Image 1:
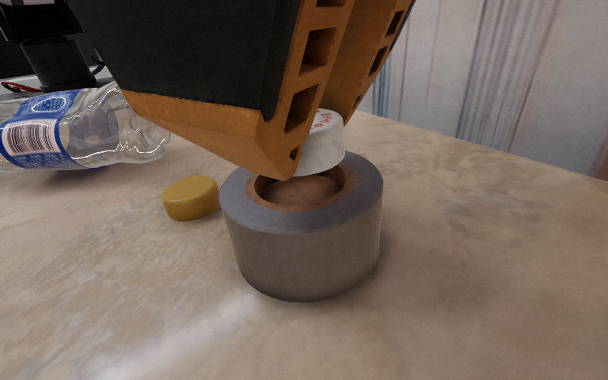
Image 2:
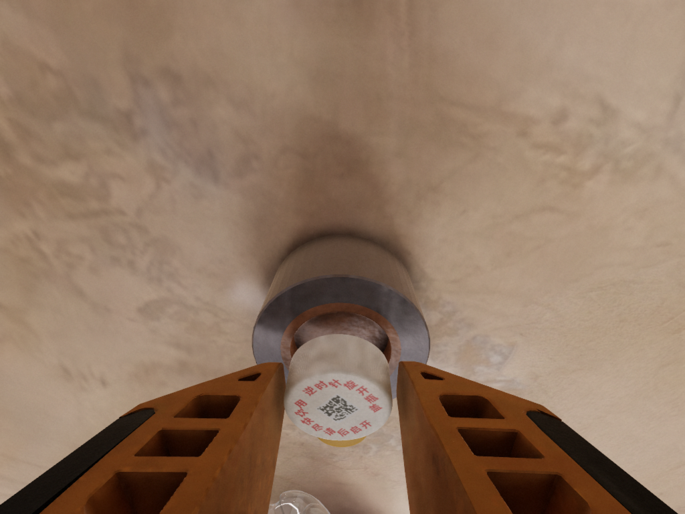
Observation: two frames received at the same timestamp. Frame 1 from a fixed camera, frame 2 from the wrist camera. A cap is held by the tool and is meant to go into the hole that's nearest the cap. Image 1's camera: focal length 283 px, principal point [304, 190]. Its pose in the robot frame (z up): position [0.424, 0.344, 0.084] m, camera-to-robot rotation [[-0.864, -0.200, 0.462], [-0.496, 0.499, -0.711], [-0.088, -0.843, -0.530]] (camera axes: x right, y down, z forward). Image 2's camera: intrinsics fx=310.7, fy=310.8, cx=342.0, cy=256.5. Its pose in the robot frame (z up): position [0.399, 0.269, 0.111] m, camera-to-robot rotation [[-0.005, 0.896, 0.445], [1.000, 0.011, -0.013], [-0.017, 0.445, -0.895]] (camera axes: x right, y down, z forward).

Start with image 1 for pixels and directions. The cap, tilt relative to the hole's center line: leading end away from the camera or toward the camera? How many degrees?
Toward, 1 degree
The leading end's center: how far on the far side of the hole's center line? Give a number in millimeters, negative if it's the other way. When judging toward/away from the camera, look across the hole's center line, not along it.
-1
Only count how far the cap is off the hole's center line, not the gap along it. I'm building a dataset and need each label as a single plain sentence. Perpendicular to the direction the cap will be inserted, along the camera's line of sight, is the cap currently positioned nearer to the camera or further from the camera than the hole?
It is positioned nearer to the camera.
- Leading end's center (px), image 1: [301, 155]
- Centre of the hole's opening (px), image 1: [299, 179]
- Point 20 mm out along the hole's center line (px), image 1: [294, 127]
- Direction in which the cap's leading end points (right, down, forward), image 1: [0.11, 0.85, 0.51]
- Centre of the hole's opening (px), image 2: [340, 352]
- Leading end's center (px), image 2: [339, 371]
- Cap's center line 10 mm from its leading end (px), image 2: [338, 399]
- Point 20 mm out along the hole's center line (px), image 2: [339, 404]
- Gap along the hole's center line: 10 mm
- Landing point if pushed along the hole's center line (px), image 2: [340, 349]
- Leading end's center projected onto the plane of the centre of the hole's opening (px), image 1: [303, 179]
